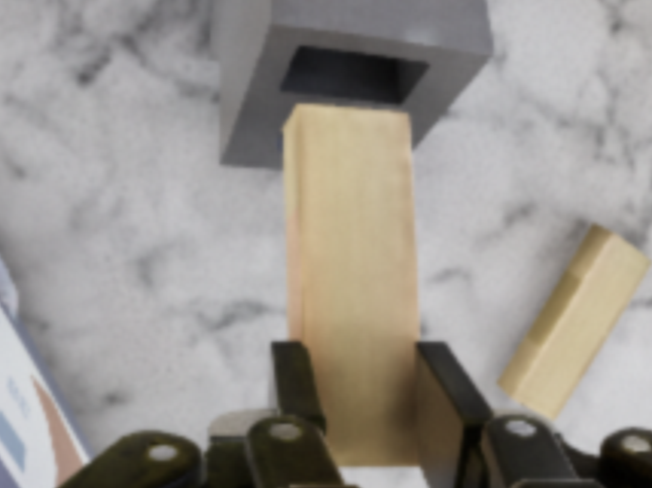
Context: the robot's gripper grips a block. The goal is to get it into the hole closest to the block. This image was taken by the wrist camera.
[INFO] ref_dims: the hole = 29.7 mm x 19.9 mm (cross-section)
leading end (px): [344, 119]
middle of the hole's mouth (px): [353, 76]
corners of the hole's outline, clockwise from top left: [298, 45], [432, 63], [401, 105], [278, 91]
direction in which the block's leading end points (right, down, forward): [-0.01, -1.00, 0.02]
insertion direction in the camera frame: [0.00, -0.99, 0.14]
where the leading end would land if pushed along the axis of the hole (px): [342, 76]
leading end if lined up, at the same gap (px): [356, 119]
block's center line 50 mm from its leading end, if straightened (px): [354, 344]

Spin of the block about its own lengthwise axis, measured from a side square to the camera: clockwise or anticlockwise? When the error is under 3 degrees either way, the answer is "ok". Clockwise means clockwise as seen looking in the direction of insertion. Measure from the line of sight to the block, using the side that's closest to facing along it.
clockwise

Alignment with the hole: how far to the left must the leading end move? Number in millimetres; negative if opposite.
-2.5

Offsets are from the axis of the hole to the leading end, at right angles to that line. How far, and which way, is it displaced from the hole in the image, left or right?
2.5 mm left

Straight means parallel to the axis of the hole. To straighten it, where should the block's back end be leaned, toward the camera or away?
It should be leaned toward the camera.

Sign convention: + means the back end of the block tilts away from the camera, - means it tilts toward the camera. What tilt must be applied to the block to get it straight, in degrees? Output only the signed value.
-7
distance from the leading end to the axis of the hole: 2.5 mm
